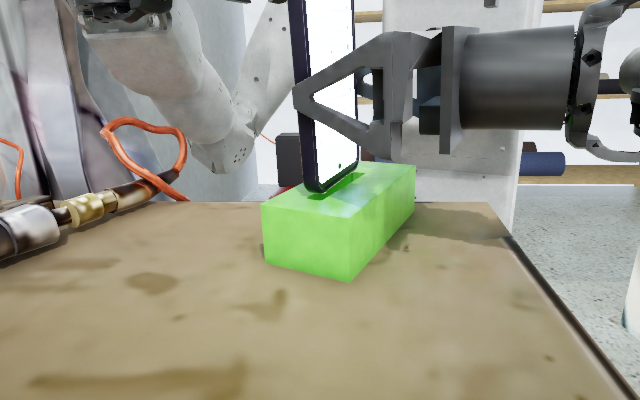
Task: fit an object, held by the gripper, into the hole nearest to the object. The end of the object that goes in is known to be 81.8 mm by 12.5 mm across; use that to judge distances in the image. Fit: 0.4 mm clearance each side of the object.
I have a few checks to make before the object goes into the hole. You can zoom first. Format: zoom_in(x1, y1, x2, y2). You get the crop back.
zoom_in(180, 0, 500, 320)
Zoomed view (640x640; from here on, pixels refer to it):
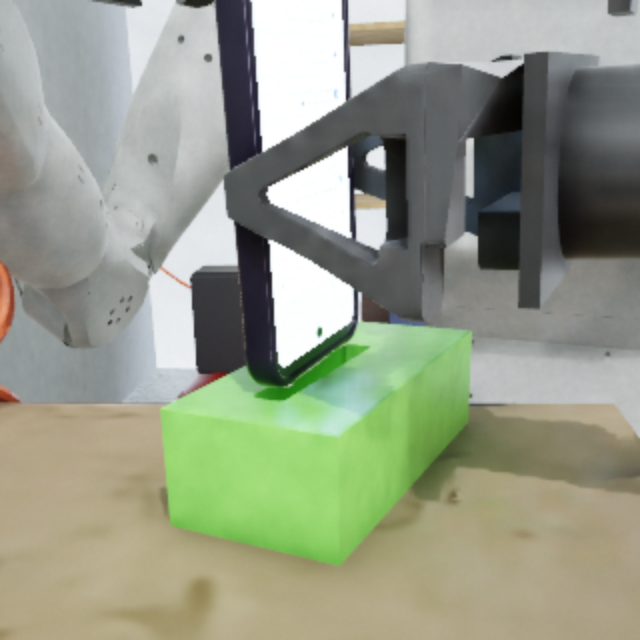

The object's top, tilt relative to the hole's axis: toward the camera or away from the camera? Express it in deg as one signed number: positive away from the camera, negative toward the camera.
-3

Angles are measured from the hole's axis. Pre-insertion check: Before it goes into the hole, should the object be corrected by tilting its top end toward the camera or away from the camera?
Its top end should be tilted 3° away from the camera.

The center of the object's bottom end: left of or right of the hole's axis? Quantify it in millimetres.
Left, 2.8 mm

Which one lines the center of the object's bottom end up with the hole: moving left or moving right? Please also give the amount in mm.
Right, 2.8 mm

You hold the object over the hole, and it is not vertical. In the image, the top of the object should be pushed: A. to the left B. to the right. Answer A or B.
B

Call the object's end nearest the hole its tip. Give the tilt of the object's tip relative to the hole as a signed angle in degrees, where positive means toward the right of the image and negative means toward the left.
+2°

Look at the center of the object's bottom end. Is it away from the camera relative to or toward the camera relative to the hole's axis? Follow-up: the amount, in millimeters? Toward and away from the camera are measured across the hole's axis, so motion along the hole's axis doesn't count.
Hard to tell from this view: somewhere between 9.0 mm toward and 4.0 mm away. A closer look or another angle would help.

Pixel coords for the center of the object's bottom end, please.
(309, 362)

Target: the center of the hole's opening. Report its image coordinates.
(317, 369)

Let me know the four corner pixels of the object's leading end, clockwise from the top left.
(256, 389), (331, 337), (355, 339), (284, 392)

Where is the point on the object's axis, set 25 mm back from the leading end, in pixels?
(306, 301)

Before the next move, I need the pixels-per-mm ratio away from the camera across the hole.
0.7

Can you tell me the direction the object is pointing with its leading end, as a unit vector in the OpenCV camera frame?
[0.07, 0.93, 0.36]

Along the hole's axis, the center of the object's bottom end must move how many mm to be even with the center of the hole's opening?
2.6 mm

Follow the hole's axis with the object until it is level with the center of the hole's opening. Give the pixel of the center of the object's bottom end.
(310, 368)
